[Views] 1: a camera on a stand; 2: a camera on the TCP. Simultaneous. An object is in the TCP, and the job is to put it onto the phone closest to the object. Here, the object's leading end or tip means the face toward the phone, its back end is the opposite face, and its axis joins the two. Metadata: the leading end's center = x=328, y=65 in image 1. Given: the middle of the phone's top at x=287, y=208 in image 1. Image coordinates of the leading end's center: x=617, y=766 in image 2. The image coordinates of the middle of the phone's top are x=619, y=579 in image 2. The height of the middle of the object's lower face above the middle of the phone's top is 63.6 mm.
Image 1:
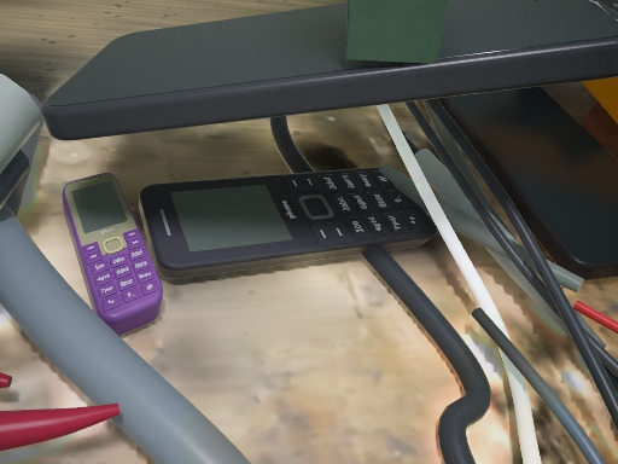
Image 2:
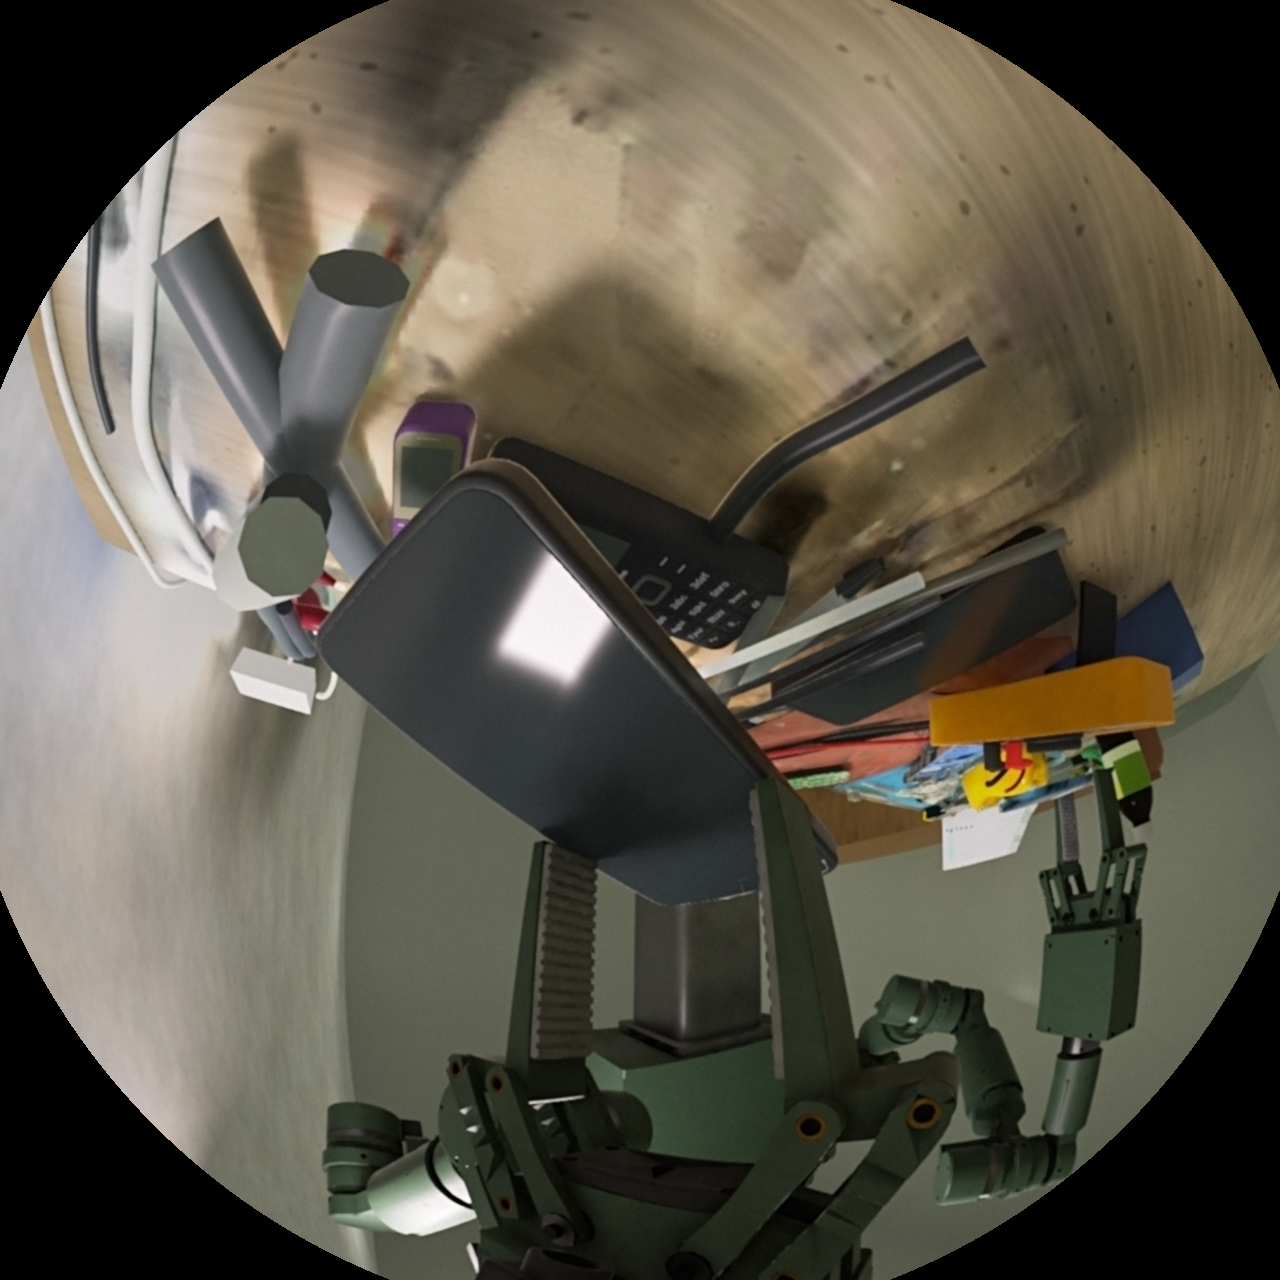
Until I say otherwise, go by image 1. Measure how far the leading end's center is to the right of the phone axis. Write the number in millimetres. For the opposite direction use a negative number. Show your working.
Leading end at x=328, y=65, phone at x=287, y=208
Gap along the axis ≈ 63.6 mm
Pushed straight on, it lands at x=296, y=210
Its miss has a component of 9.6 px to the right
Scale that way ≈ 2.49 px/mm
Offset = 9.6 / 2.49 = 3.9 mm
=> 3.9

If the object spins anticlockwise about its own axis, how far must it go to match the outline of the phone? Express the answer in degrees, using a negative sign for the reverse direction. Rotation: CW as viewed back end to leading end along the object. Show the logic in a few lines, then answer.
Across its leading end, its midline runs from x=89, y=95 to x=594, y=31
Matched to the phone, that would run from x=70, y=133 to x=543, y=8
So it's rolled about 22° clockwise
=> 22

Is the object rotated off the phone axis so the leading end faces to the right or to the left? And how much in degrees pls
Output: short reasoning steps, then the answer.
Leading end at x=328, y=65
10 mm back along its center line: x=324, y=34
If it were straight, that would be at x=334, y=36
The difference has a component of 10.4 px to the left
At about 3.19 px/mm, that's 10.4 / 3.19 = 3.3 mm
Its back end leans asin(3.3 / 10) = 19° that way, so its leading end points to the right
=> Right, 19°

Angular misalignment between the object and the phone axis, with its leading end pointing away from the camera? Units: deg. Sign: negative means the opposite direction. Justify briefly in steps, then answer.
Leading end at x=328, y=65
10 mm back along its center line: x=324, y=34
If it were straight, that would be at x=334, y=36
The difference has a component of 1.4 px further from the camera
At about 1.33 px/mm, that's 1.4 / 1.33 = 1.1 mm
Its back end leans asin(1.1 / 10) = 6° that way, so its leading end points nearer to the camera
=> -6
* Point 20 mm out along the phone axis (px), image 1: x=295, y=168
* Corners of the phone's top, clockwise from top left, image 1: x=141, y=183, x=382, y=165, x=427, y=232, x=159, y=266
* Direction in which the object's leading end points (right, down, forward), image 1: [0.14, 0.81, 0.57]
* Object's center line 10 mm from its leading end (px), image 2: x=612, y=795
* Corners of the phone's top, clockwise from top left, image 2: x=486, y=474, x=780, y=595, x=706, y=650, x=452, y=567
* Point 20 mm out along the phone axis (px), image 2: x=616, y=628
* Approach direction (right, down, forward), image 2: [0.01, -0.85, 0.53]
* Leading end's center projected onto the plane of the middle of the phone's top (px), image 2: x=624, y=585

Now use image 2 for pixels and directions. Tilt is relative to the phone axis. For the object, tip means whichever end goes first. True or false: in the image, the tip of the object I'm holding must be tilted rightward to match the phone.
False

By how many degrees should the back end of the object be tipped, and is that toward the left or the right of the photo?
7°, toward the right.
